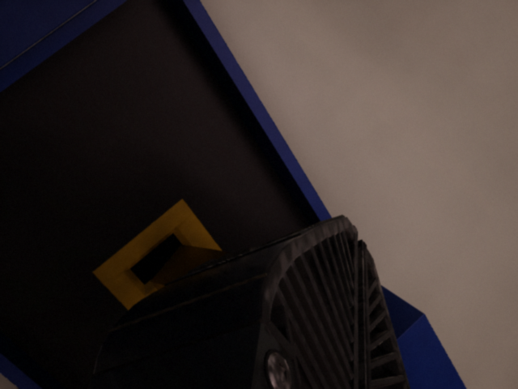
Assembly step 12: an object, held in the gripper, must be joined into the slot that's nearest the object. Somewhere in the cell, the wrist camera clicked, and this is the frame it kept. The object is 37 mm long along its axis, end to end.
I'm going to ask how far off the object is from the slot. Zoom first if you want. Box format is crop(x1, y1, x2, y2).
crop(100, 210, 230, 340)
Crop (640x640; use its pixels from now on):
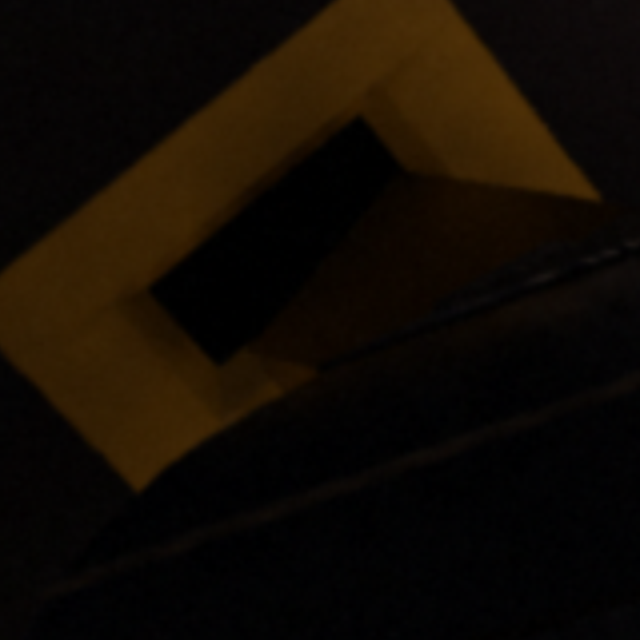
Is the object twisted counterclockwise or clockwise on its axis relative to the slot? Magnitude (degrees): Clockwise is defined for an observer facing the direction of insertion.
Counterclockwise, 1°
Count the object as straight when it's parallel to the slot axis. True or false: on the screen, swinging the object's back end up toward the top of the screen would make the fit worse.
True
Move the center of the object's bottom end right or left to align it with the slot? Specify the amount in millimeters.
Left, 1.5 mm
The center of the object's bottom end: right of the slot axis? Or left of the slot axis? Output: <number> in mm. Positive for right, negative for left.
+1.5
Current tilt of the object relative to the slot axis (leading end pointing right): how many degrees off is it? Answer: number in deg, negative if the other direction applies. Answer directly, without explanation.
-16
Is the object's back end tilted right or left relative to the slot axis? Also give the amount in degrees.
Right, 16°
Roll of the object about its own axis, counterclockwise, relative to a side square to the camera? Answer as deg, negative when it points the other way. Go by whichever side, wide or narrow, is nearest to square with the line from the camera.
-33
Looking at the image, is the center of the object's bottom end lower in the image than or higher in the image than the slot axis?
Lower
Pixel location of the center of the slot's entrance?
[298, 252]
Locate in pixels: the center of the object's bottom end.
[352, 290]
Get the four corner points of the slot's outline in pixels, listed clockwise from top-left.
[125, 299], [374, 96], [462, 207], [222, 407]
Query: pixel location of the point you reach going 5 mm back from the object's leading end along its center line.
[413, 302]
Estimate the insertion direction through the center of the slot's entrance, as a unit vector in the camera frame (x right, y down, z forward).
[-0.44, -0.28, 0.85]
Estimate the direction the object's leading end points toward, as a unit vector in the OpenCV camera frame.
[-0.66, -0.01, 0.75]
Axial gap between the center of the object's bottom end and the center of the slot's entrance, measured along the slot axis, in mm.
3.4 mm
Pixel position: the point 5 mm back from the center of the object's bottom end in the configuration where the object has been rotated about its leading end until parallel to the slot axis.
[388, 333]
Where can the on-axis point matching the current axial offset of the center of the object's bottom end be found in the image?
[320, 280]
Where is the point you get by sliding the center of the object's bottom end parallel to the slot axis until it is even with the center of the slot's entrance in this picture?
[329, 263]
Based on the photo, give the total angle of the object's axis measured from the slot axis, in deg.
21°
